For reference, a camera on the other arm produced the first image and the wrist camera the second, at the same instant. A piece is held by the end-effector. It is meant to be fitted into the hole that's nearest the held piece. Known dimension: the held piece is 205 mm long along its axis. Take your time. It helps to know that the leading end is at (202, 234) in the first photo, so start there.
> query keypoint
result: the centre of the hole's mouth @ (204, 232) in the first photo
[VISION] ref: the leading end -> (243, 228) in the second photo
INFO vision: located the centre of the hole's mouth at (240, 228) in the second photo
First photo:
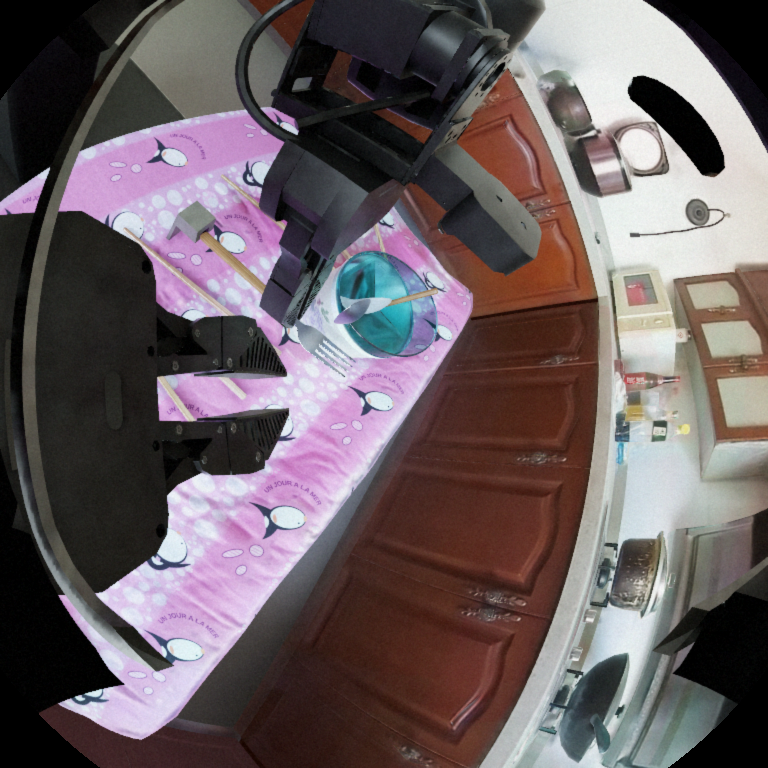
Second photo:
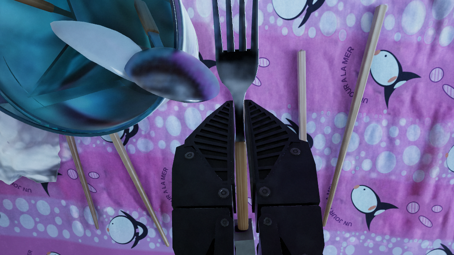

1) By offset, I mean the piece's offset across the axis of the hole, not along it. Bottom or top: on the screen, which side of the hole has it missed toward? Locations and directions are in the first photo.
bottom
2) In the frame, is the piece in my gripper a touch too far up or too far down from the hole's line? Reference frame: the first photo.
down
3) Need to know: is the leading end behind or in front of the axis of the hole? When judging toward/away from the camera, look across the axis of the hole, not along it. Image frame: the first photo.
In front
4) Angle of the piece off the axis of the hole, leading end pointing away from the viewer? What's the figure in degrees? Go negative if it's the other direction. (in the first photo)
+7
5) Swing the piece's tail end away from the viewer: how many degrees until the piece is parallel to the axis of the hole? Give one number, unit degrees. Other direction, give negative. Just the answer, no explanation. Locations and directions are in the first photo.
+7
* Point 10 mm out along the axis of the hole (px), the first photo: (210, 238)
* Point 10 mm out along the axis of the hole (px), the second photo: (239, 221)
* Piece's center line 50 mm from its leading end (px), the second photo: (242, 193)
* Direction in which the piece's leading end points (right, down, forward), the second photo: [0.06, 0.84, 0.54]
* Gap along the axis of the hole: 0.5 mm
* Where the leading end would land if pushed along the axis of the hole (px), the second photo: (243, 228)
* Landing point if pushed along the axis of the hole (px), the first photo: (202, 234)
